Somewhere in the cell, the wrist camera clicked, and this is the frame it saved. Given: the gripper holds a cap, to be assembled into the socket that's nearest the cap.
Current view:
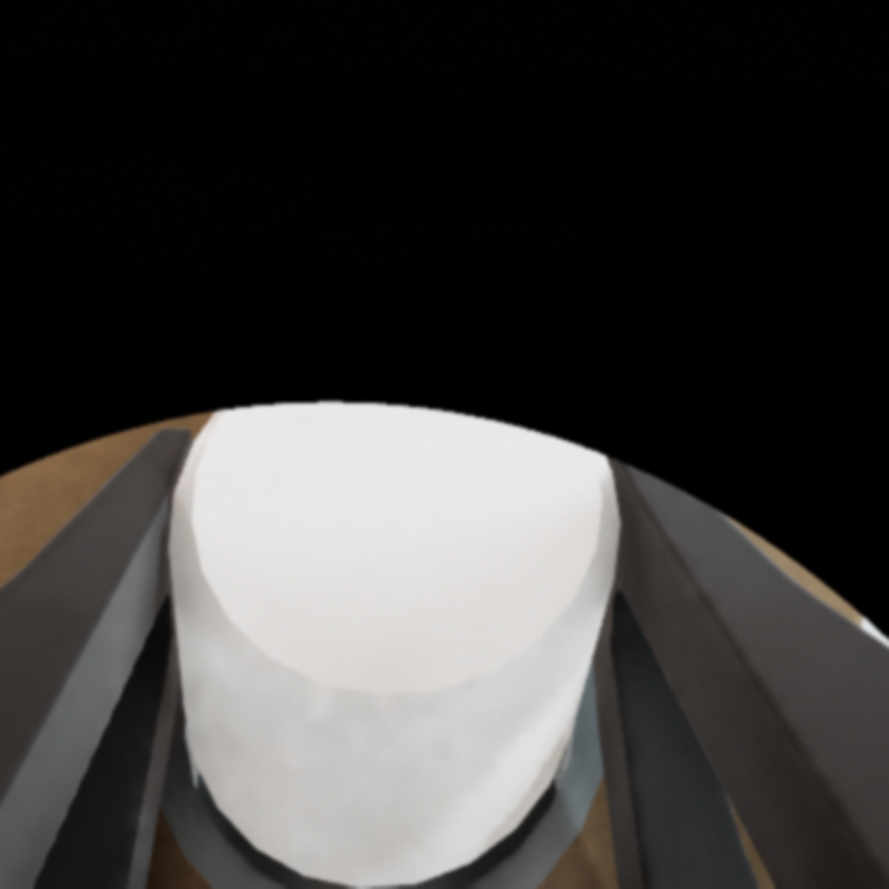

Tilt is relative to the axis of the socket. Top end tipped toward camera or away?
toward
